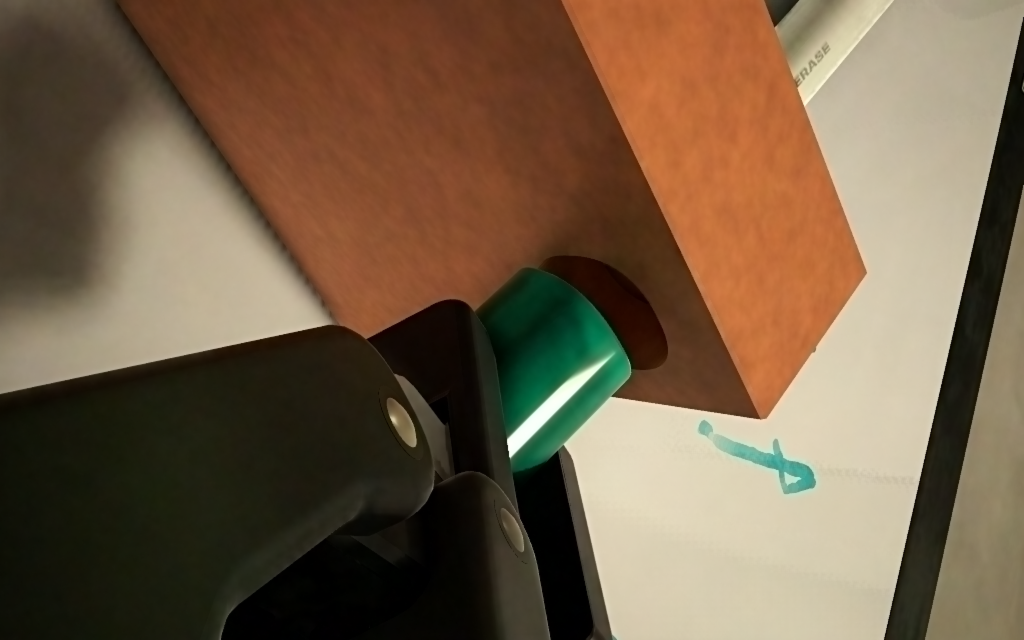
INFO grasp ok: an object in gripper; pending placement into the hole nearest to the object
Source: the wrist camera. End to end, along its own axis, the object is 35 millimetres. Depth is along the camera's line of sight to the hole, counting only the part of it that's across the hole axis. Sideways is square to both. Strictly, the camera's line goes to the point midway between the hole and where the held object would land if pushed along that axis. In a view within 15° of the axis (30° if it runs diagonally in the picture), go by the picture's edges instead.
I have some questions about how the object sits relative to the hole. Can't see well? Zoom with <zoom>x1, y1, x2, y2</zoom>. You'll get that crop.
<zoom>430, 190, 700, 460</zoom>
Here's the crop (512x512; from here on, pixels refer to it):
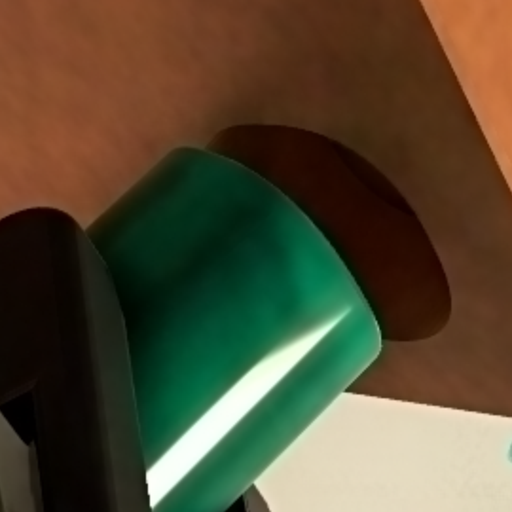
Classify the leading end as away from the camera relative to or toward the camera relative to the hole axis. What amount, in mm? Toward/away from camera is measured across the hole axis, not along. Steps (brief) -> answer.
Leading end at (275, 250), hole at (323, 235)
Gap along the axis ≈ 3.9 mm
Pushed straight in, it lands at (308, 213)
Its miss has a component of 6.7 px toward the camera
Scale that way ≈ 7.91 px/mm
Offset = 6.7 / 7.91 = 0.8 mm
Final answer: 0.8 mm toward
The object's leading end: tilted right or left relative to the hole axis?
Right
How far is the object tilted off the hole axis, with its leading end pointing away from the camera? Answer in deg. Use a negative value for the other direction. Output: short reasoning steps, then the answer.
If it were straight, the object would be seen about 59° from end-on
It's seen about 72° from end-on
Its back end leans 72 - 59 = 13° away from the camera, so its leading end points toward the camera
Final answer: -13
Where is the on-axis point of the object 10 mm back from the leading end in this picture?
(170, 352)
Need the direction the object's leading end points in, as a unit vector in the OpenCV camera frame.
[0.70, -0.66, 0.28]
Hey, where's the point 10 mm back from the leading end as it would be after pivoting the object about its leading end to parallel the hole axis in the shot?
(187, 351)
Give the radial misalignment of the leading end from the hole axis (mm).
2.0
